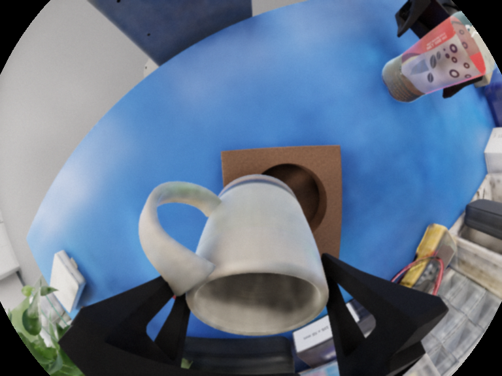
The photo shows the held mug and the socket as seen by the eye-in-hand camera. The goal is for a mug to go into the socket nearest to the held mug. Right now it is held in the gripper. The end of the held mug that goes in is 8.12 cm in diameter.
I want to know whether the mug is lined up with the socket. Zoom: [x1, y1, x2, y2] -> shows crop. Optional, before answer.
[160, 110, 390, 340]
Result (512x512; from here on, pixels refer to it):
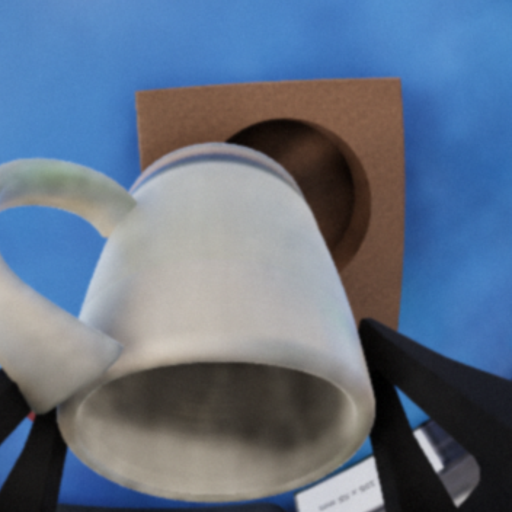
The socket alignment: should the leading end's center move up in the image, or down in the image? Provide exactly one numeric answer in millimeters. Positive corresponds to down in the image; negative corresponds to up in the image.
-7.7
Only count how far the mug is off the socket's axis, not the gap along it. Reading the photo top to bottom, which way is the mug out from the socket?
Toward the bottom
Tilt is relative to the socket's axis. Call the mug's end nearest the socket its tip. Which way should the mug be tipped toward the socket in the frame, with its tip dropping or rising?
dropping
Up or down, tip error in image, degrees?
Up 15°
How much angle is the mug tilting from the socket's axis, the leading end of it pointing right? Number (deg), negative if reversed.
-2
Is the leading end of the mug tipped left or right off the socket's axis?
left
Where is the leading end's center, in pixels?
[214, 234]
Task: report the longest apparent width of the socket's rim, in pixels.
179 px
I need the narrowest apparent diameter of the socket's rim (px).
173 px
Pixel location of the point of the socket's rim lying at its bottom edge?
[281, 295]
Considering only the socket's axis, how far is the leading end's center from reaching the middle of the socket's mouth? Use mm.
Hard to tell from nearly end-on: roughly 6 to 27 mm. A side view would help.
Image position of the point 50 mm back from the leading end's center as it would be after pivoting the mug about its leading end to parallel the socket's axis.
[214, 275]
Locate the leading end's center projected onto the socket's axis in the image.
[291, 216]
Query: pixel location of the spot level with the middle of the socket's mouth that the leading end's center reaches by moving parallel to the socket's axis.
[215, 226]
